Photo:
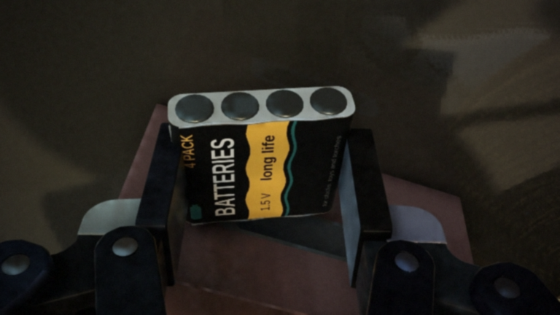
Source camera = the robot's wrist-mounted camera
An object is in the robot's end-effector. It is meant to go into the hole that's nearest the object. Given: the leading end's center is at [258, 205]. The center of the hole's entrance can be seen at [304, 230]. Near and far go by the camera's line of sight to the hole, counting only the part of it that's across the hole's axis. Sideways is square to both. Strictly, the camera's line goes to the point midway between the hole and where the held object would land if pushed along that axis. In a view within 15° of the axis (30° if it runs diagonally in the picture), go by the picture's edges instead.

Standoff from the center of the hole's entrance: 7 mm
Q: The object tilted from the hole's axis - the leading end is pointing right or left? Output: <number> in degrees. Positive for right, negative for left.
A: 12
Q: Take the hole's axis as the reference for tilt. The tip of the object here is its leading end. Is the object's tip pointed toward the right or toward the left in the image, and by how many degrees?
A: Toward the right, 12°
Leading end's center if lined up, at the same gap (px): [312, 217]
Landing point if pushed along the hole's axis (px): [251, 219]
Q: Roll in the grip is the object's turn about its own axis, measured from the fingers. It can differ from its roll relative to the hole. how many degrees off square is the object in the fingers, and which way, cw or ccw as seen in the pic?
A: 7° ccw
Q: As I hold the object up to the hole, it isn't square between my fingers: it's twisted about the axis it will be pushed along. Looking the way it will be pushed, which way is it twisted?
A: Counterclockwise
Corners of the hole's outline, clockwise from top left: [237, 197], [369, 235], [371, 265], [231, 226]
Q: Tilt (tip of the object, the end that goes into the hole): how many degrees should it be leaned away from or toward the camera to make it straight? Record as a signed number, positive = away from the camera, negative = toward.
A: -11°
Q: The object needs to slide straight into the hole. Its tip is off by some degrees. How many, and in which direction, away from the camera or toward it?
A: 11 degrees, away from the camera.
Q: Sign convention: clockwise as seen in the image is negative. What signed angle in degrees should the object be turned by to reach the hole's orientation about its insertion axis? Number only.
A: -14
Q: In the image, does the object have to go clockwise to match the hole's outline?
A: Yes.
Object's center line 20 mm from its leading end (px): [260, 163]
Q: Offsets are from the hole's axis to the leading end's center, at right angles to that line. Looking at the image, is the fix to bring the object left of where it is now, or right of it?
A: The fix is to bring it right.
